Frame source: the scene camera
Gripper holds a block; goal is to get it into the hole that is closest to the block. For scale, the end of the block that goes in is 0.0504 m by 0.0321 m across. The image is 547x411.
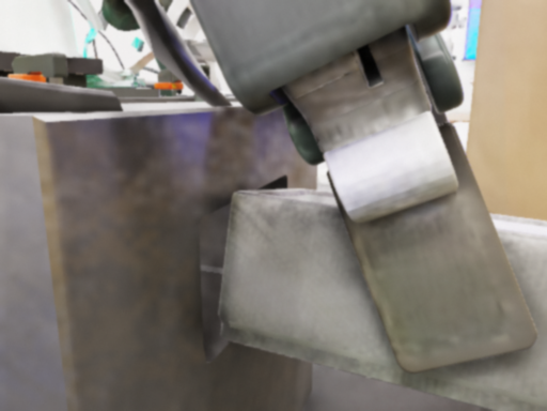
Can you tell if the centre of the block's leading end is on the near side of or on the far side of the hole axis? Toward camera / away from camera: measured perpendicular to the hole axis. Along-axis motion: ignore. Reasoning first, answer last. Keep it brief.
Leading end at (262, 248), hole at (252, 255)
Gap along the axis ≈ 1.4 mm
Pushed straight in, it lands at (256, 247)
Its miss has a component of 3.0 px to the far side
Scale that way ≈ 1.48 px/mm
Offset = 3.0 / 1.48 = 2.0 mm
So: Far side
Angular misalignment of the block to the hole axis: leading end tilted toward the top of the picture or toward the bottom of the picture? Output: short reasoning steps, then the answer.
Leading end at (262, 248)
50 mm back along its center line: (473, 287)
If it were straight, that would be at (475, 275)
The difference has a component of 12.5 px toward the bottom of the picture
At about 4.63 px/mm, that's 12.5 / 4.63 = 2.7 mm
Its back end leans asin(2.7 / 50) = 3° that way, so its leading end points toward the top of the picture
So: Up
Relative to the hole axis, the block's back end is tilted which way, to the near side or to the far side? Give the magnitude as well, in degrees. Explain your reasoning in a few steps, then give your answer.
If it were straight, the block would be seen about 69° from end-on
It's seen about 70° from end-on
Its back end leans 70 - 69 = 1° to the far side, so its leading end points to the near side
So: Far side, 1°
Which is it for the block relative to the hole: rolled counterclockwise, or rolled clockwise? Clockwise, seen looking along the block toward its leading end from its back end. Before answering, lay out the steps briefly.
Across its leading end, its midline runs from (254, 307) to (269, 187)
Matched to the hole, that would run from (259, 304) to (265, 188)
So it's rolled about 11° clockwise
So: Clockwise
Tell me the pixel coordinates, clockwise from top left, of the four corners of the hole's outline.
(198, 216), (287, 174), (286, 279), (204, 370)
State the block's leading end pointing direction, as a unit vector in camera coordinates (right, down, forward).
[-0.93, -0.14, 0.33]
